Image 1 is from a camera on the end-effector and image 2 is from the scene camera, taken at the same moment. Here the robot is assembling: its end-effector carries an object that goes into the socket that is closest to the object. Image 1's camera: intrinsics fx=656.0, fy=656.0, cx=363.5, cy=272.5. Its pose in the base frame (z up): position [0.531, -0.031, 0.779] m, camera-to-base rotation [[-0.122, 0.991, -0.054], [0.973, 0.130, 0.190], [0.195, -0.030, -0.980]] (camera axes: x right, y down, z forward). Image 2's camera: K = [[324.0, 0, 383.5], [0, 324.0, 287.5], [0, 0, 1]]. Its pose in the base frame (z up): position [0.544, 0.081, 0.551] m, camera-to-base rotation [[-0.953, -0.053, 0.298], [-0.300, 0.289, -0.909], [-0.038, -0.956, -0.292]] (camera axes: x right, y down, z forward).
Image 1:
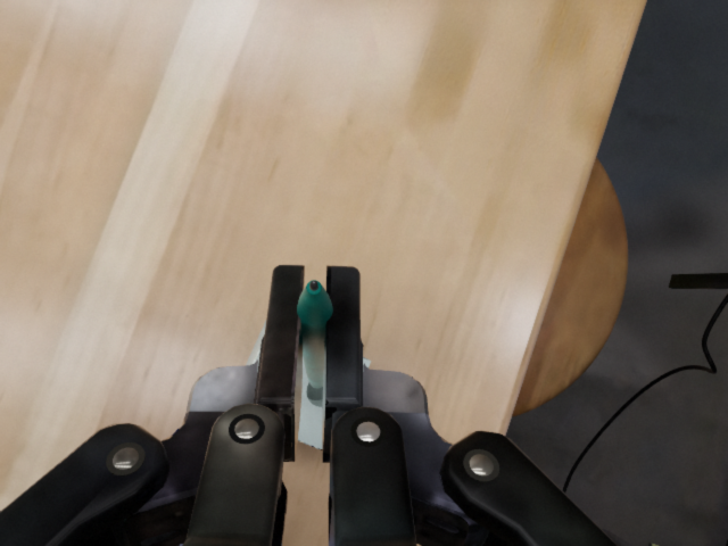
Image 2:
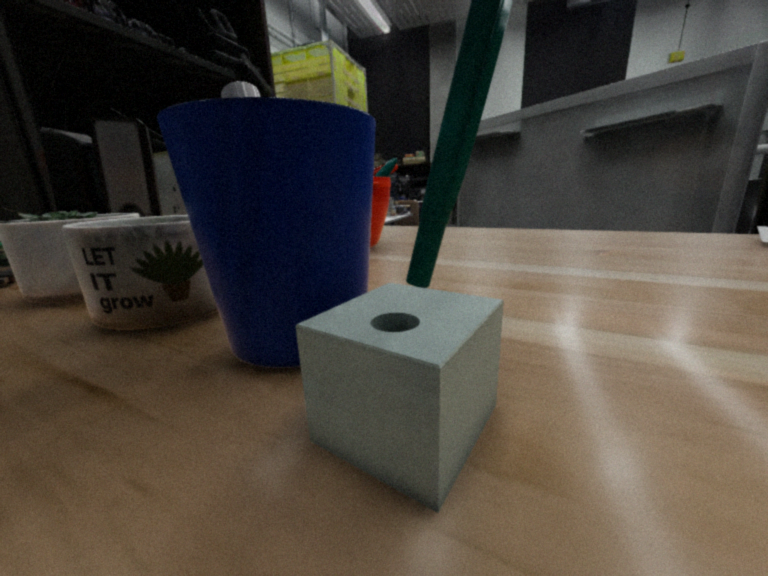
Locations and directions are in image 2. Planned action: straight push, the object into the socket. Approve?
Not yet. Swing the object's back end 15° left and 6° toward the camera, pivoting on its leading end. Move the object 5.7 mm left and 2.3 mm toward the camera. Then guide it straight in.
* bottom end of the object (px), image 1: [317, 380]
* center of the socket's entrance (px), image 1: [322, 391]
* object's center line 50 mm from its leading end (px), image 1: [316, 361]
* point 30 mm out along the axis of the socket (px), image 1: [333, 403]
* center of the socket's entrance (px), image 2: [395, 321]
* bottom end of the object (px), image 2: [417, 285]
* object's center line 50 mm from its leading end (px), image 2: [474, 65]
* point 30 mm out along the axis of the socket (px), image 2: [391, 197]
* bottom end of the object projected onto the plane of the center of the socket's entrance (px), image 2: [417, 317]
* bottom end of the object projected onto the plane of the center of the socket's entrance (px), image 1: [314, 377]

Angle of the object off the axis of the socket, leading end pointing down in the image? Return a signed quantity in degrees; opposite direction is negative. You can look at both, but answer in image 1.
14
